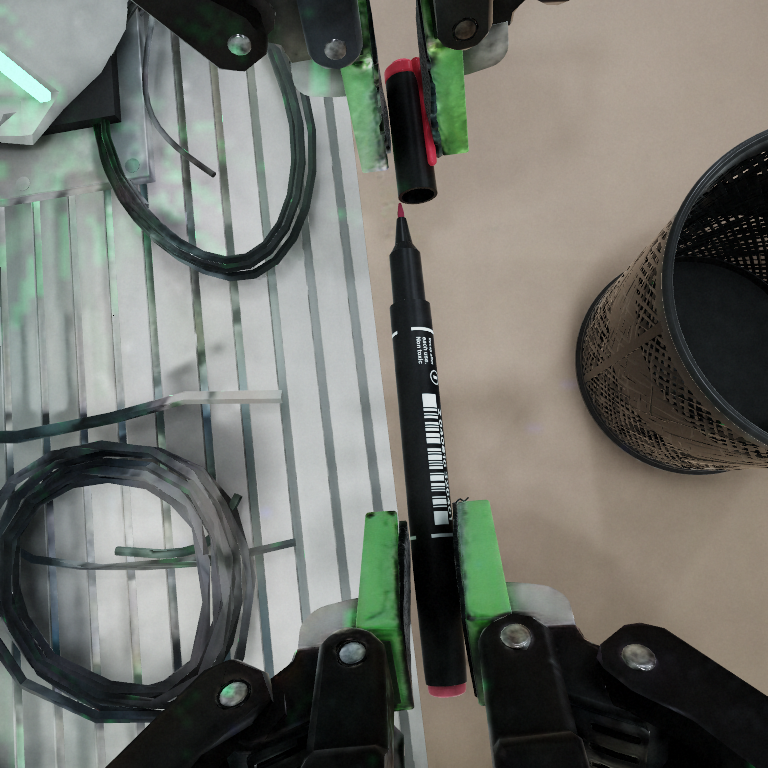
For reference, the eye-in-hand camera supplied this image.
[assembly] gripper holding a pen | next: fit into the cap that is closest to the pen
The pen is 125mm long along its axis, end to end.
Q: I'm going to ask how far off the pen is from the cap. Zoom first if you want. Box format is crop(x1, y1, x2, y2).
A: crop(350, 180, 470, 300)
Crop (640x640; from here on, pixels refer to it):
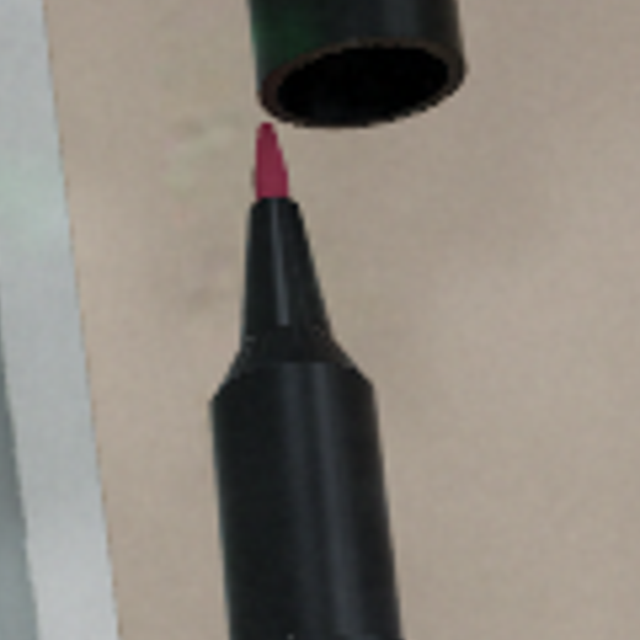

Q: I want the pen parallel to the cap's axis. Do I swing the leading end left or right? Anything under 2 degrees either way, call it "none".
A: none

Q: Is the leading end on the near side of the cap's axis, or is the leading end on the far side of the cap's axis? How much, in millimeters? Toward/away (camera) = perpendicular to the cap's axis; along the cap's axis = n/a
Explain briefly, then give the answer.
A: Leading end at [265, 123], cap at [362, 84]
Gap along the axis ≈ 0.3 mm
Pushed straight in, it lands at [264, 117]
Its miss has a component of 18.1 px to the far side
Scale that way ≈ 8.2 px/mm
Offset = 18.1 / 8.2 = 2.2 mm
Final answer: 2.2 mm to the far side

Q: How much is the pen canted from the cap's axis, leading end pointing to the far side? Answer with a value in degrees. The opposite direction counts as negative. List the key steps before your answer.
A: If it were straight, the pen would be seen about 66° from end-on
It's seen about 59° from end-on
Its back end leans 66 - 59 = 7° to the near side, so its leading end points to the far side
Final answer: 7

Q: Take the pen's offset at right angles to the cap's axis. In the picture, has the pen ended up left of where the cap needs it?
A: Yes

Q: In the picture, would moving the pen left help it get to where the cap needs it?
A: No
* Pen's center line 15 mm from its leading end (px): [291, 384]
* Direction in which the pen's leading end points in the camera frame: [-0.08, -0.96, 0.27]
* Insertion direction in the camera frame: [-0.11, -0.98, 0.14]
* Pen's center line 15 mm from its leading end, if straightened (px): [298, 399]
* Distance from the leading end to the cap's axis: 5.6 mm
